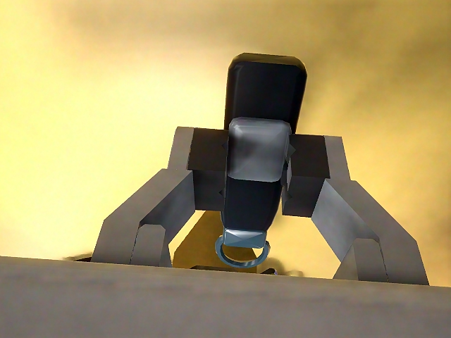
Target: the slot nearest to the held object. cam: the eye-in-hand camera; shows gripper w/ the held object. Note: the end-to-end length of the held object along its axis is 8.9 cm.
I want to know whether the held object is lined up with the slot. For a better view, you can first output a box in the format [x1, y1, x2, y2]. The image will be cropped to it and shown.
[110, 138, 310, 338]
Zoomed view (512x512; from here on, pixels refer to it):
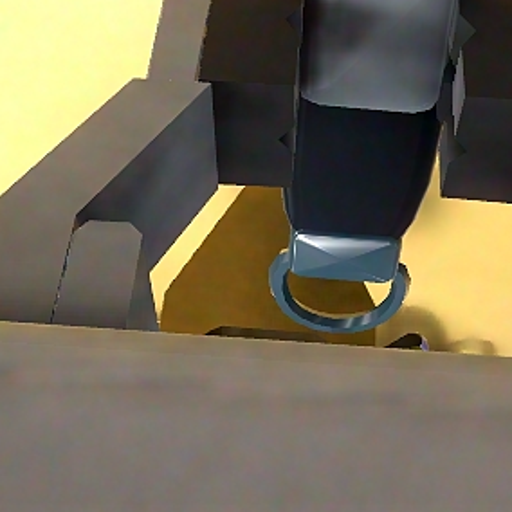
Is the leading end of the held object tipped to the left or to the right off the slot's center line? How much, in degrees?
0°
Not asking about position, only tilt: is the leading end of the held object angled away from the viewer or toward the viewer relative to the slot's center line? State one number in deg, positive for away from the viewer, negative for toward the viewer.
-1
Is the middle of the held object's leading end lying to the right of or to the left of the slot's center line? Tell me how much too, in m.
right, 0.010 m
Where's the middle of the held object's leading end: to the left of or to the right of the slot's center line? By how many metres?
right, 0.010 m
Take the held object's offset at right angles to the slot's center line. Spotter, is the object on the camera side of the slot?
No
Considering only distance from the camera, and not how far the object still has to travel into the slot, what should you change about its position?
Move it closer to the camera
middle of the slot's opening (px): (265, 351)
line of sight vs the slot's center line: 31°
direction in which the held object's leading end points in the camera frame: [-0.05, 0.74, 0.67]
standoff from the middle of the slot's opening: 0.006 m
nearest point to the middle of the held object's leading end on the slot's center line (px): (266, 329)
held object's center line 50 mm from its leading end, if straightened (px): (361, 100)
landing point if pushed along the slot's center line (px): (329, 350)
